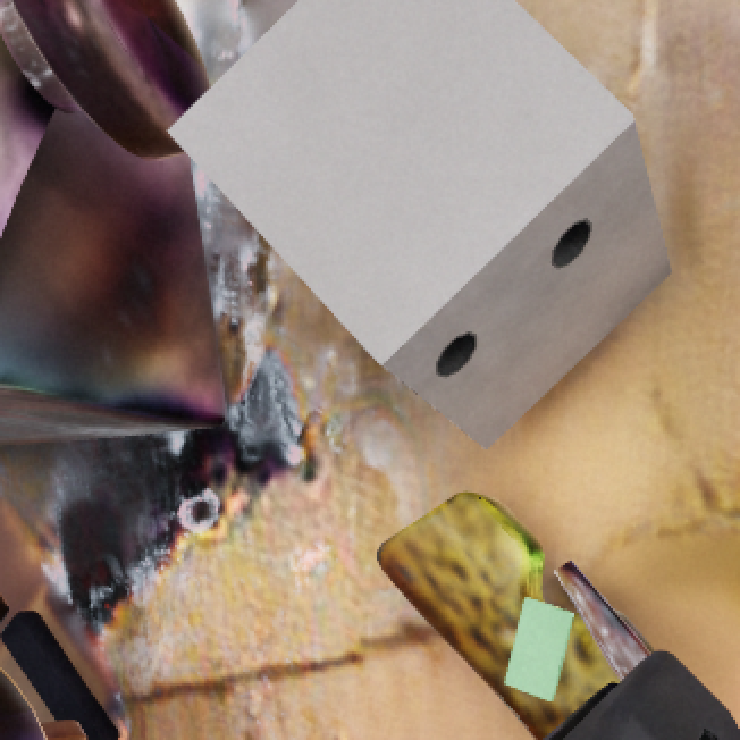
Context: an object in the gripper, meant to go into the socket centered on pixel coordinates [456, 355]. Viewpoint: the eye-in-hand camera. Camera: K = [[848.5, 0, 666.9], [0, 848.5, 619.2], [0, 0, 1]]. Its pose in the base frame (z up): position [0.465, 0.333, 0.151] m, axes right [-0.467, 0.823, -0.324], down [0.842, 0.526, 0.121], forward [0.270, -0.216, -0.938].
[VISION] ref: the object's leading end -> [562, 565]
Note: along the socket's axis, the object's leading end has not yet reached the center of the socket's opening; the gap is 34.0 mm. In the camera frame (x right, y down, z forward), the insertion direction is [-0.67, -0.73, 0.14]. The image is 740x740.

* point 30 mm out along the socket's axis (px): [596, 504]
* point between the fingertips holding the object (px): [664, 700]
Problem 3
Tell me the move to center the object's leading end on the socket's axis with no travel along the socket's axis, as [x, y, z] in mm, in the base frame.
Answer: [-6.9, 1.9, -6.4]
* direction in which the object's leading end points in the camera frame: [-0.58, -0.81, -0.01]
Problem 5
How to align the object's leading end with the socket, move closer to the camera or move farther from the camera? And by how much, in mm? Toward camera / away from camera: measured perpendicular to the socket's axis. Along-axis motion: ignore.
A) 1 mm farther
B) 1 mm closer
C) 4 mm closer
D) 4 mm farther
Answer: D
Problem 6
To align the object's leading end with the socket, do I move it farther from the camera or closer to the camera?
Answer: farther
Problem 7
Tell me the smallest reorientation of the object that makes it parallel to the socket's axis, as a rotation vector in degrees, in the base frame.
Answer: [6, -2, 10]
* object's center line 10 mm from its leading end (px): [606, 626]
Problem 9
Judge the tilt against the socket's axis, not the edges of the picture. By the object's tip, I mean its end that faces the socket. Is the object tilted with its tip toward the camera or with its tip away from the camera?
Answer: It's tilted 9° with its tip toward the camera.
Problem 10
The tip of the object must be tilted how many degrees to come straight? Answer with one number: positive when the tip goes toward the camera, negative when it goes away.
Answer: -9°
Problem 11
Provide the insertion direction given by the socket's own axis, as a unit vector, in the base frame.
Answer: [-0.26, -0.97, 0.00]
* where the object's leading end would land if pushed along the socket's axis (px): [400, 387]
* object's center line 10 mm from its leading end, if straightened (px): [612, 620]
